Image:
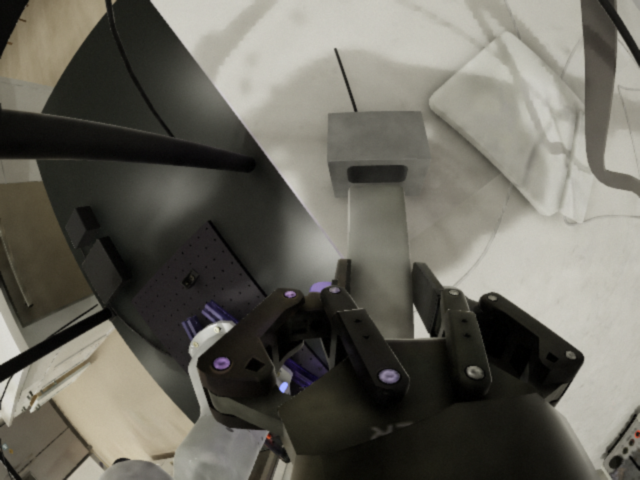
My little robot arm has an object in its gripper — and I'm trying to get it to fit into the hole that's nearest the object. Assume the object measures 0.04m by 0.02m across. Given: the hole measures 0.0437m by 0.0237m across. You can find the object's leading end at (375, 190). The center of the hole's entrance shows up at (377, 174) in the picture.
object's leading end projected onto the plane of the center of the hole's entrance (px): (375, 177)
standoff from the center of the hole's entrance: 10.6 mm
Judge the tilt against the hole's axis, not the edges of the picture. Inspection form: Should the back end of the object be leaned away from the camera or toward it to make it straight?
The back end should be leaned 6° away from the camera.
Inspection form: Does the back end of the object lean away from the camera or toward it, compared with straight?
The back end leans 6° toward the camera.
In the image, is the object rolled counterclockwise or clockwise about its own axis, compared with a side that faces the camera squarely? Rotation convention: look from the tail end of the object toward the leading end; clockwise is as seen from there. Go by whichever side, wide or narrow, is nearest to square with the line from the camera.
clockwise
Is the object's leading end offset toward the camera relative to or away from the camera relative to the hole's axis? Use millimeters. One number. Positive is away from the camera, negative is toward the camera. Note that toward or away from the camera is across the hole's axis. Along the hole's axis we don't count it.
4.8
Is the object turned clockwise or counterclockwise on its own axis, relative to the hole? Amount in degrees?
0 degrees
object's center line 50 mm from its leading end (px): (378, 254)
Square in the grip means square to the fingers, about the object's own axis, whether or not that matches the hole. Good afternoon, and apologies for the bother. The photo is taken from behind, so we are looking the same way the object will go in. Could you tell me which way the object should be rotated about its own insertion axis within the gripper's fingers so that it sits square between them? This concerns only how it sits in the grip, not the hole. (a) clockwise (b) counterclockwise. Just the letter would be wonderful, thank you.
a
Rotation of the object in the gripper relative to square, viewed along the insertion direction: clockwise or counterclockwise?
Counterclockwise
